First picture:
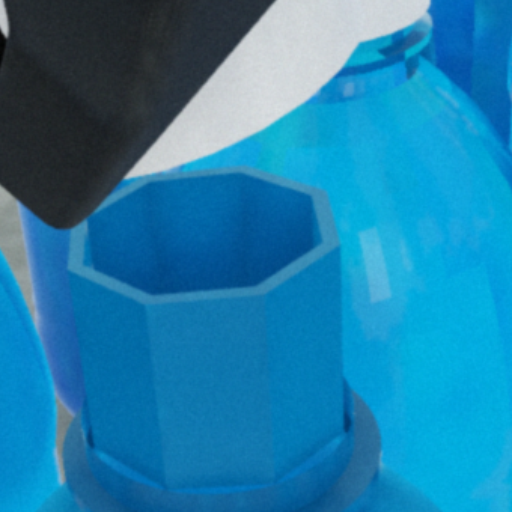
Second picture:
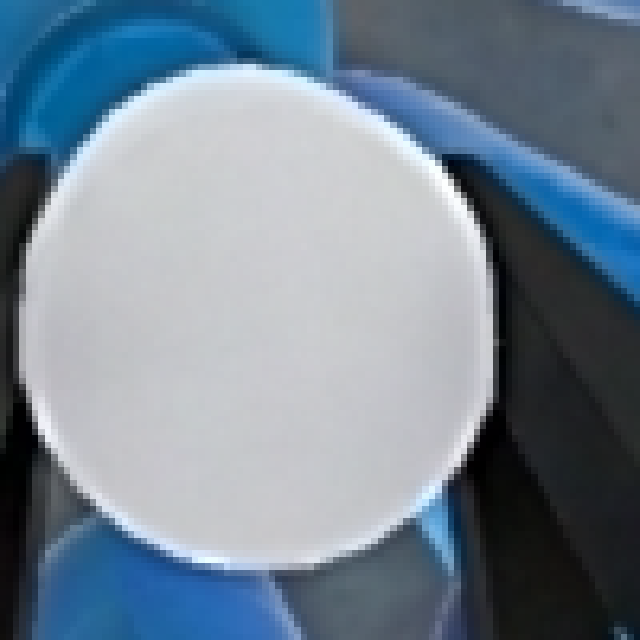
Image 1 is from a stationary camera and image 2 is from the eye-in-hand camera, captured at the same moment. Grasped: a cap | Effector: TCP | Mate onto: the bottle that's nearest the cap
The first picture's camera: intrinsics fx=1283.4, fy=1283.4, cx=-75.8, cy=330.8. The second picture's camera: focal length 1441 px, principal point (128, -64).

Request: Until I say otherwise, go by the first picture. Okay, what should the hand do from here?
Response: Swing the cap's rear end 15 degrees to the right, pivoting on its leading end. Then slide it straight on.
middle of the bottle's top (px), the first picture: (198, 229)
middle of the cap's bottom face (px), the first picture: (180, 75)
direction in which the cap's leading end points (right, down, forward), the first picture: [0.44, 0.75, 0.49]
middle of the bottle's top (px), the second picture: (198, 206)
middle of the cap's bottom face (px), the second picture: (240, 261)
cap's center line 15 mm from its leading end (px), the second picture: (250, 301)
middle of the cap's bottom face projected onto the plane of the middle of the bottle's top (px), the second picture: (194, 205)
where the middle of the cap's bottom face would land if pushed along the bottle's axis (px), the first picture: (194, 230)
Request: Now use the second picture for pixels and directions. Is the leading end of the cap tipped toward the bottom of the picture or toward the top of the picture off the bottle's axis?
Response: down
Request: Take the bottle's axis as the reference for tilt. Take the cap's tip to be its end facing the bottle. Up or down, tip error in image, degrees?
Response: Down 8°
